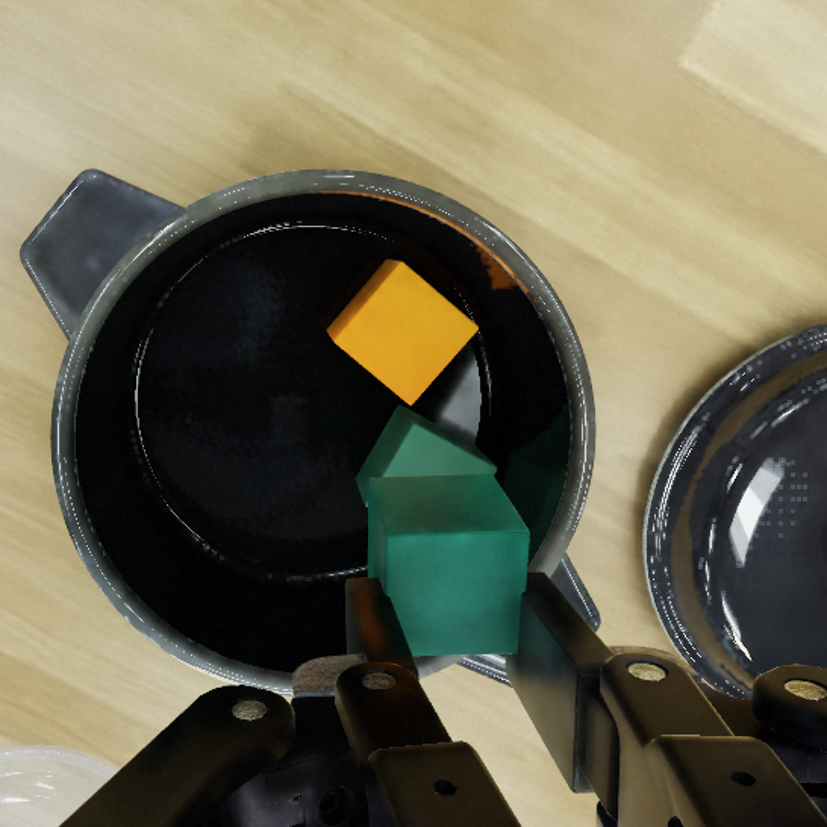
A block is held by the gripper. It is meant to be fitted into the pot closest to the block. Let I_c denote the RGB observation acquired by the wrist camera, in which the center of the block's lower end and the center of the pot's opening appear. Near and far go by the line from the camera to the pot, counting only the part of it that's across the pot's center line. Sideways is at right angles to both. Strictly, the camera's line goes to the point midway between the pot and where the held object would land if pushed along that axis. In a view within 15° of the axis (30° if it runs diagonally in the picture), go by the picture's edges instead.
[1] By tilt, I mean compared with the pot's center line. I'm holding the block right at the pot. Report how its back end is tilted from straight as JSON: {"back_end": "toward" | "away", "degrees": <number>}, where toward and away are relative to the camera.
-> {"back_end": "away", "degrees": 8}
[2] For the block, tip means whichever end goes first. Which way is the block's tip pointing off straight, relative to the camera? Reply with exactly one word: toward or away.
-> toward
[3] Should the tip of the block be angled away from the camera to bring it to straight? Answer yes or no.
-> yes
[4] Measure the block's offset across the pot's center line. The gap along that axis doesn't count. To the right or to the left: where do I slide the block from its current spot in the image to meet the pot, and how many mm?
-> To the left, 13.8 mm
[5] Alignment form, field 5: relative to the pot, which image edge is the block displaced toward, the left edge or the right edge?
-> Right edge
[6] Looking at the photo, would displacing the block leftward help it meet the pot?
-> Yes
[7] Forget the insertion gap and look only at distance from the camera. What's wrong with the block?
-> Too far from the camera.
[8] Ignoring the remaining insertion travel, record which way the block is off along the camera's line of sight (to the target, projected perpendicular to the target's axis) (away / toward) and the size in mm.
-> Away, 20.3 mm
